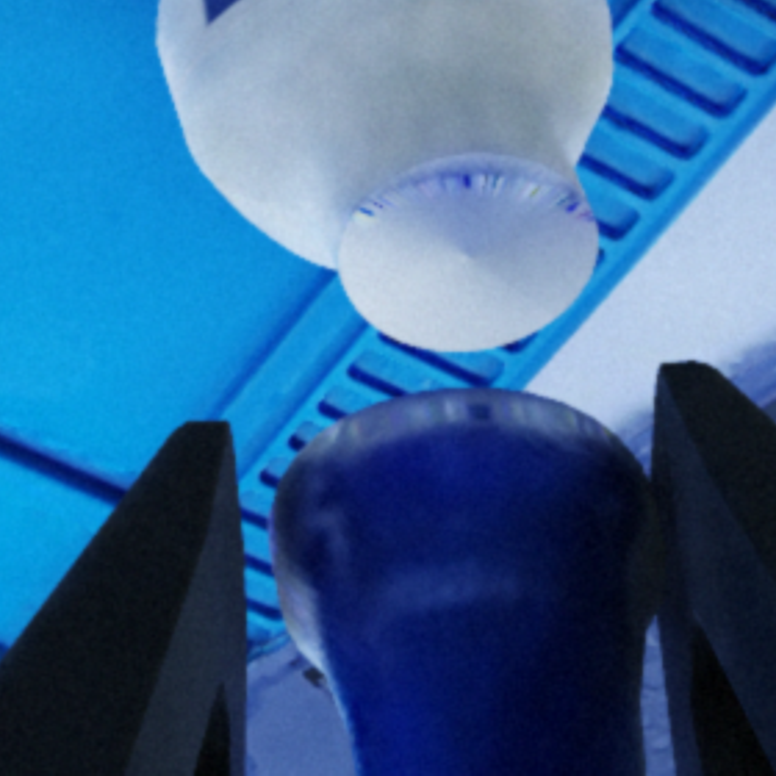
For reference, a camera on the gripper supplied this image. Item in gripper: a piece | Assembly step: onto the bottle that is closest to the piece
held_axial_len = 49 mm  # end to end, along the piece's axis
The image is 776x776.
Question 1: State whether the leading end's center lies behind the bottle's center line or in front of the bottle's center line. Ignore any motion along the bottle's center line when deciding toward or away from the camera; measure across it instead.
behind
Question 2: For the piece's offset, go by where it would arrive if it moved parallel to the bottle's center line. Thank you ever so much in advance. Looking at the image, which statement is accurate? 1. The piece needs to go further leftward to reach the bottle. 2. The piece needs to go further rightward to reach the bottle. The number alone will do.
2
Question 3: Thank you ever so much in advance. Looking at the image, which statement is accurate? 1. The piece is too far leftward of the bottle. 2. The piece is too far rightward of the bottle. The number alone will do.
1
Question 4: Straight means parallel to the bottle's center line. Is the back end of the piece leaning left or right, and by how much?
Left, 2°
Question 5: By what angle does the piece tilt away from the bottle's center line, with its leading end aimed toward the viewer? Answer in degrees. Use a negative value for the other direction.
+1
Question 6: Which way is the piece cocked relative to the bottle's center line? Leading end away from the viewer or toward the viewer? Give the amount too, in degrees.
1 degree toward
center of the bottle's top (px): [467, 258]
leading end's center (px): [459, 516]
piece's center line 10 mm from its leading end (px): [479, 648]
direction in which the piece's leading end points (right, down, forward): [-0.06, -0.55, 0.83]
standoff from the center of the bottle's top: 21.4 mm
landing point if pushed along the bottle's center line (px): [416, 296]
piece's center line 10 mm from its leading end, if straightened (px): [484, 644]
